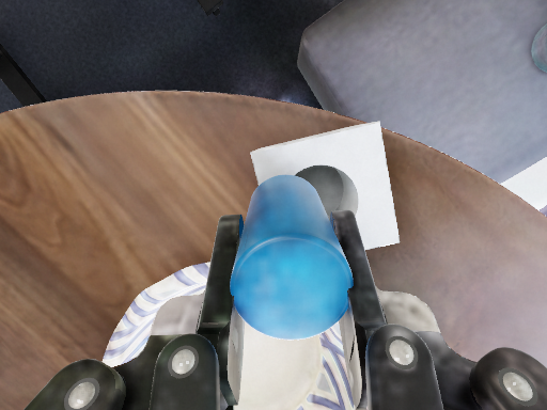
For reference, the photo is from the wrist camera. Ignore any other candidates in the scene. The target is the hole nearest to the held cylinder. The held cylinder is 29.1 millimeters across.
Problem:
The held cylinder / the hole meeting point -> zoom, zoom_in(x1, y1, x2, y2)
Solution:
zoom_in(170, 120, 390, 340)
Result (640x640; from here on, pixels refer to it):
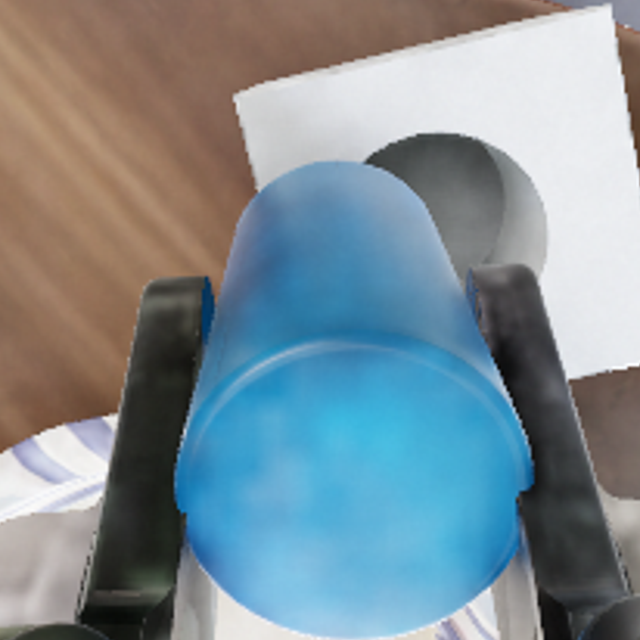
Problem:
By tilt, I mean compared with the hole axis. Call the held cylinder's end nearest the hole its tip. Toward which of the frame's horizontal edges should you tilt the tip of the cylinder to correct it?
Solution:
Toward the bottom edge
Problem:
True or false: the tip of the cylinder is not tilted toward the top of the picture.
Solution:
False
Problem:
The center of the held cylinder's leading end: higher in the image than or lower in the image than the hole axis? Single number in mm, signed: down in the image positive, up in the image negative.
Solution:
1.3
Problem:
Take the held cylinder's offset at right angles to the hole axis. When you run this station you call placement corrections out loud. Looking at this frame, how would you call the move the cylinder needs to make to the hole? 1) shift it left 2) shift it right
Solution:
2
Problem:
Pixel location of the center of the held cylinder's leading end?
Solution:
(335, 257)
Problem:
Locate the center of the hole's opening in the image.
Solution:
(436, 242)
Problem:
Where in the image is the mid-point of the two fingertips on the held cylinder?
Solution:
(343, 335)
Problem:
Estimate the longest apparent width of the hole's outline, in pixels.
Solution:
223
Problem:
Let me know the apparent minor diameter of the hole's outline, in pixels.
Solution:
214
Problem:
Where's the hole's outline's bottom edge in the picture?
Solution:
(433, 348)
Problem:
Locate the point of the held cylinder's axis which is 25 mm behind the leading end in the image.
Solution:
(340, 327)
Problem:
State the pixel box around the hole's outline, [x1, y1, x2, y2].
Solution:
[326, 132, 547, 347]
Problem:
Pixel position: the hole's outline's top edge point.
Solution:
(440, 130)
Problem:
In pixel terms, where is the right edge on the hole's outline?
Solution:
(548, 242)
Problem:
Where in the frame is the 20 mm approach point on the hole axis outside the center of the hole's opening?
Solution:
(455, 273)
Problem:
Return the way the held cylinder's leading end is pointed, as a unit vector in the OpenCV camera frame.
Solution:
[0.01, -0.31, 0.95]
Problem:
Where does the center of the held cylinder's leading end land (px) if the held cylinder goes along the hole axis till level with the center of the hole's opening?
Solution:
(334, 250)
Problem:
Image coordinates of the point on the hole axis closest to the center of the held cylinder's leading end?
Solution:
(441, 249)
